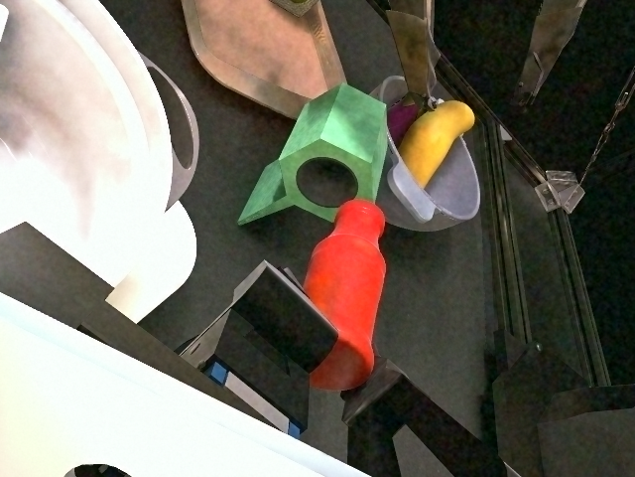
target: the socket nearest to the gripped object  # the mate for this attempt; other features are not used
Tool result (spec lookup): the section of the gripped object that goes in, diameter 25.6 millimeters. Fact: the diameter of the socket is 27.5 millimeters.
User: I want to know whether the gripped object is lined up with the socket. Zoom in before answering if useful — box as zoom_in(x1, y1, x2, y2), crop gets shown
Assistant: zoom_in(210, 117, 570, 477)
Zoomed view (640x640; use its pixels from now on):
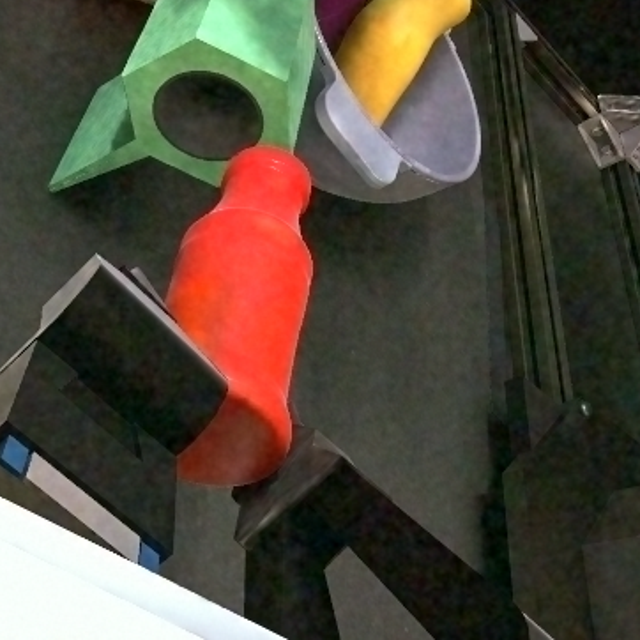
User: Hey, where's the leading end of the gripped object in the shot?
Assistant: (268, 179)
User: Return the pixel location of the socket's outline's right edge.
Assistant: (258, 132)
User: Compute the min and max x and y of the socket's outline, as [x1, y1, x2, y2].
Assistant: [156, 74, 259, 158]
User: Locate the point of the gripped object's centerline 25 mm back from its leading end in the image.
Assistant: (249, 247)
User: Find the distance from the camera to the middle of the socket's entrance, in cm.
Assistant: 22.6 cm
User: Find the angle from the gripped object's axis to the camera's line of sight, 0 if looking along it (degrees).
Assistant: 38
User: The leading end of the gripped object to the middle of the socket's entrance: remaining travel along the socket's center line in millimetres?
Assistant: 20 mm
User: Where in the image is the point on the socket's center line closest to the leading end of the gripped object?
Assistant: (190, 167)
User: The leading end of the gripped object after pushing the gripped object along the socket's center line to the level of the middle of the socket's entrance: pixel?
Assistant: (280, 129)
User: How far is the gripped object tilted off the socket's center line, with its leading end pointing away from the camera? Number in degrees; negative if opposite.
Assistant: 5
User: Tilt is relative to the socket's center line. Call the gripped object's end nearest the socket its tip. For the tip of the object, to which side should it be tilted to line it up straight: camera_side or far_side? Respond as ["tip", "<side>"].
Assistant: ["tip", "camera_side"]
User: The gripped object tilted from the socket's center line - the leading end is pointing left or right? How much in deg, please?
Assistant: 1 degree right
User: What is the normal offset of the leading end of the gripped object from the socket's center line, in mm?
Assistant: 19
